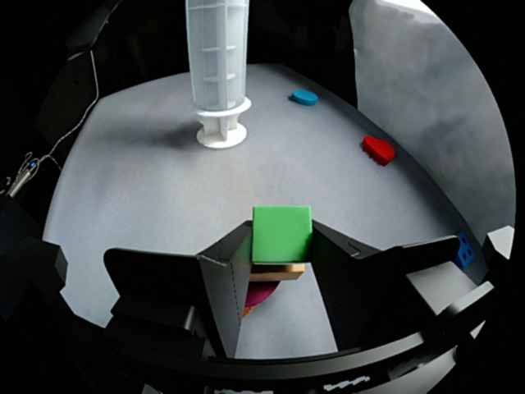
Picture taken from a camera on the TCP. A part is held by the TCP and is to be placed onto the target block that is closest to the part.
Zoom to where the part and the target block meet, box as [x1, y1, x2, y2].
[180, 150, 380, 350]
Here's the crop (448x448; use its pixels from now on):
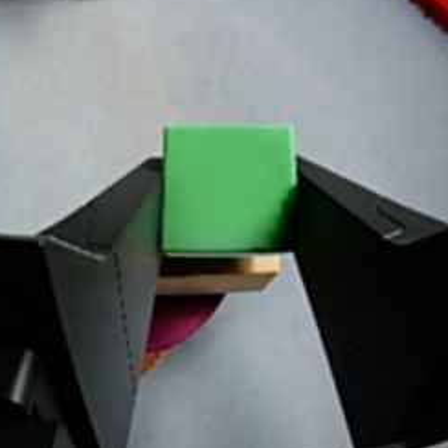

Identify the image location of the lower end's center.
[221, 204]

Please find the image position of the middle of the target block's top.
[176, 239]

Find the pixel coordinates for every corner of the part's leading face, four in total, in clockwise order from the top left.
[168, 153], [274, 153], [277, 255], [166, 256]

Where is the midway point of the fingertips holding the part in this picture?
[217, 176]

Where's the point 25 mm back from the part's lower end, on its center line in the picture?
[229, 188]

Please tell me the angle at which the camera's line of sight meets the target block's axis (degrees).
21.2 degrees

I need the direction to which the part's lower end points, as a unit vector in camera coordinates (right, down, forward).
[0.02, 0.36, 0.93]

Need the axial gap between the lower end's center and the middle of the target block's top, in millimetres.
9.0 mm

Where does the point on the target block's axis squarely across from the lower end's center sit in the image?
[177, 226]

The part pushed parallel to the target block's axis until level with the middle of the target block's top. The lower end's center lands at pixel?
[217, 218]

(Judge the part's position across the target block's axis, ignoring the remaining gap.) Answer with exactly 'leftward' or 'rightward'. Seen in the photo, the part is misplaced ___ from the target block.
rightward

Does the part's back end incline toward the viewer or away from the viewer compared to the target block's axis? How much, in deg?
Toward, 17.9 degrees

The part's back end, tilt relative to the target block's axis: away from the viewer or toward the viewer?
Toward

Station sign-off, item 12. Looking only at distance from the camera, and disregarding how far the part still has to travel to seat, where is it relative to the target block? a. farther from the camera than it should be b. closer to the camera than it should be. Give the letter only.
a

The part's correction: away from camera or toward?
Toward the camera.

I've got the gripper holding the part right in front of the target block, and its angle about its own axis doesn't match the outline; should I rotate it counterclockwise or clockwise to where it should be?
Rotate it 1.9° counterclockwise.

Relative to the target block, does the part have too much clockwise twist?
Yes.

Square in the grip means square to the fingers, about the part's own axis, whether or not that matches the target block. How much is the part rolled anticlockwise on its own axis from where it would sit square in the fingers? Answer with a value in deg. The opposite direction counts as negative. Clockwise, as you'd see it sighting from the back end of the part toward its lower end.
-1.6
